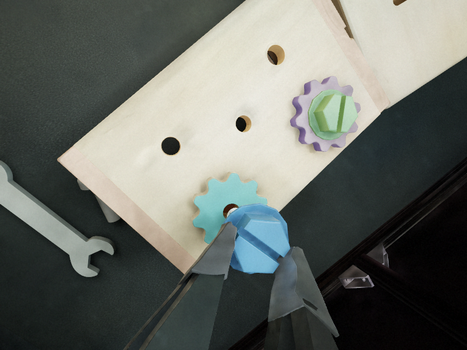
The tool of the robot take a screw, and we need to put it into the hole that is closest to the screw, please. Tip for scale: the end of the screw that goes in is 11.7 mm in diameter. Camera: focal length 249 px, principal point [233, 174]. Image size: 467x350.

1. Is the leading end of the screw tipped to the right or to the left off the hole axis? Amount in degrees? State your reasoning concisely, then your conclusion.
Leading end at [234, 215]
50 mm back along its center line: [256, 239]
If it were straight, that would be at [261, 245]
The difference has a component of 4.5 px to the left
At about 1.99 px/mm, that's 4.5 / 1.99 = 2.3 mm
Its tail end leans asin(2.3 / 50) = 3° that way, so its leading end points to the right
So: Right, 3°
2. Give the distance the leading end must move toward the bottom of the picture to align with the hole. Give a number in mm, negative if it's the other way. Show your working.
Leading end at [234, 215], hole at [231, 212]
Gap along the axis ≈ 3.3 mm
Pushed straight in, it lands at [233, 213]
Its miss has a component of 1.6 px toward the bottom of the picture
Scale that way ≈ 1.42 px/mm
Offset = 1.6 / 1.42 = 1.1 mm
So: -1.1
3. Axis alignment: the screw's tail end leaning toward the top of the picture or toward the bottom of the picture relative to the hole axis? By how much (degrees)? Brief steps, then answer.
Leading end at [234, 215]
50 mm back along its center line: [256, 239]
If it were straight, that would be at [261, 245]
The difference has a component of 6.3 px toward the top of the picture
At about 2.0 px/mm, that's 6.3 / 2.0 = 3.2 mm
Its tail end leans asin(3.2 / 50) = 4° that way, so its leading end points toward the bottom of the picture
So: Up, 4°
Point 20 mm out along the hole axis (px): [239, 221]
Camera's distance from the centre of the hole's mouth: 17.2 cm
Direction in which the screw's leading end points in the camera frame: [-0.20, -0.07, 0.98]
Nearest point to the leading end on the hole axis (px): [232, 213]
